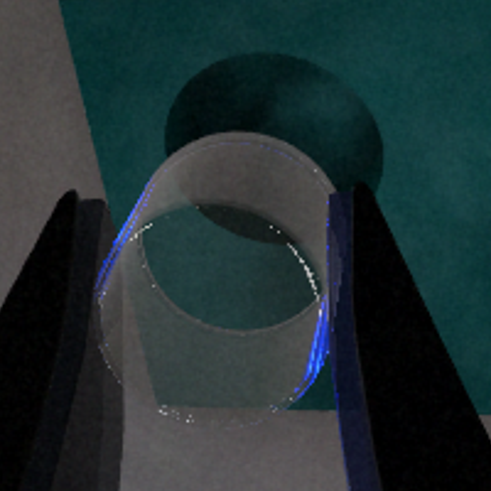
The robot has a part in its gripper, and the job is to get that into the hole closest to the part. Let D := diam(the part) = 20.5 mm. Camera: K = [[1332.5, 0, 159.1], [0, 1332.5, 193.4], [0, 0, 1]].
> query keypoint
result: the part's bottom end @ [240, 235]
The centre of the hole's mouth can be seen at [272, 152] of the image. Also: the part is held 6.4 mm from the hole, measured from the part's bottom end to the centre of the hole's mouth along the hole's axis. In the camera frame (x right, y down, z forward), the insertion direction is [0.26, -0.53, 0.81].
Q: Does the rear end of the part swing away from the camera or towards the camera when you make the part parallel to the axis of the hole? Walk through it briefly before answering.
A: Leading end at [240, 235]
20 mm back along its center line: [217, 299]
If it were straight, that would be at [191, 365]
The difference has a component of 62.2 px towards the camera
At about 9.08 px/mm, that's 62.2 / 9.08 = 6.9 mm
Its rear end leans asin(6.9 / 20) = 20° that way, so its leading end points away from the camera
=> Away
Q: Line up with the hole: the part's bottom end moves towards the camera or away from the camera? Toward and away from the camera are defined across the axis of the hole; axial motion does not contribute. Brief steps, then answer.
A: Leading end at [240, 235], hole at [272, 152]
Gap along the axis ≈ 6.4 mm
Pushed straight in, it lands at [253, 200]
Its miss has a component of 51.2 px away from the camera
Scale that way ≈ 8.37 px/mm
Offset = 51.2 / 8.37 = 6.1 mm
=> Towards
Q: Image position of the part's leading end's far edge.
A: [205, 328]
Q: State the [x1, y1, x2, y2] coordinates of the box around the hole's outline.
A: [165, 52, 383, 244]
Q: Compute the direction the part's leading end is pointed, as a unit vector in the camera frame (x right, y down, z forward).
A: [0.15, -0.23, 0.96]
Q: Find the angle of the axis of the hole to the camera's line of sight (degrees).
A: 32°
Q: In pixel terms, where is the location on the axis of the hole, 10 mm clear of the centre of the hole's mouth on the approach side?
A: [251, 207]
